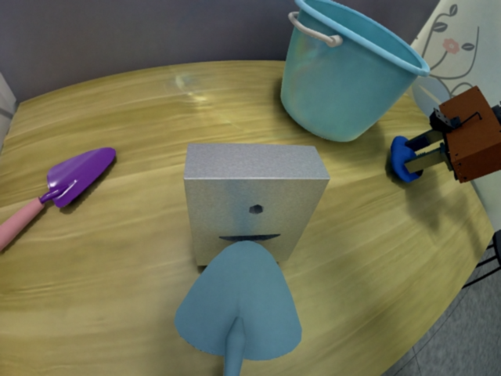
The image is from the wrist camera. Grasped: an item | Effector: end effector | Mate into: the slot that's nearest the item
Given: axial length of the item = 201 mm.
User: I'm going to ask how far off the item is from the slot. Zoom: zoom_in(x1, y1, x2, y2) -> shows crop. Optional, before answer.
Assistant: zoom_in(180, 180, 360, 360)
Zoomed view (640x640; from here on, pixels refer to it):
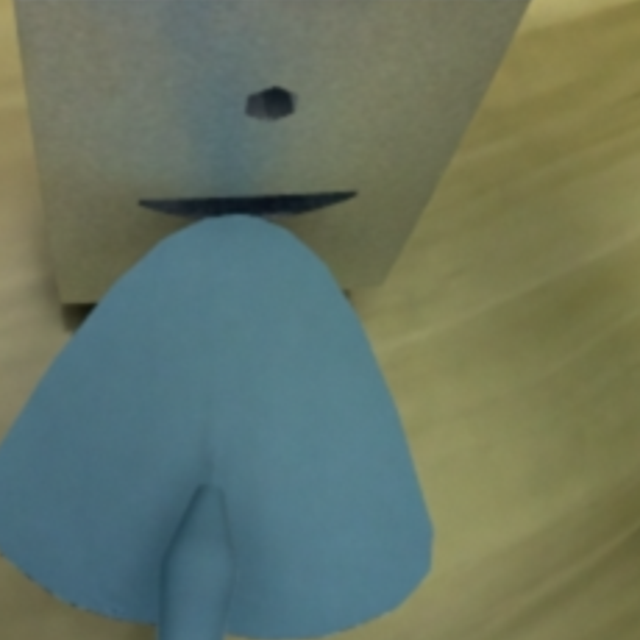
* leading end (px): (247, 217)
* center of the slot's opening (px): (248, 209)
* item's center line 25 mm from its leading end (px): (235, 310)
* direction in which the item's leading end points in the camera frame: [0.09, -0.57, 0.82]
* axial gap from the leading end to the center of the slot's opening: 2.0 mm
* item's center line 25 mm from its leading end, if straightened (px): (262, 322)
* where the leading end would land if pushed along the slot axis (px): (246, 209)
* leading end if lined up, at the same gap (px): (249, 217)
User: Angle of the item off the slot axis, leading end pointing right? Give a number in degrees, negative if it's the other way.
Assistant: 11.2
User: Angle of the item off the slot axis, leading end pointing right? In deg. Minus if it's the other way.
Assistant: 11.2
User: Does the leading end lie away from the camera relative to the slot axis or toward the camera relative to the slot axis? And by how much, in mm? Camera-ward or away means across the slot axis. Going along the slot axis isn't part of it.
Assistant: 0.0 mm
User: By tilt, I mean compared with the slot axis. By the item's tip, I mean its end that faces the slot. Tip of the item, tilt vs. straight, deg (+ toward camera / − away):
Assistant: -13.2°
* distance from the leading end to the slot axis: 0.4 mm
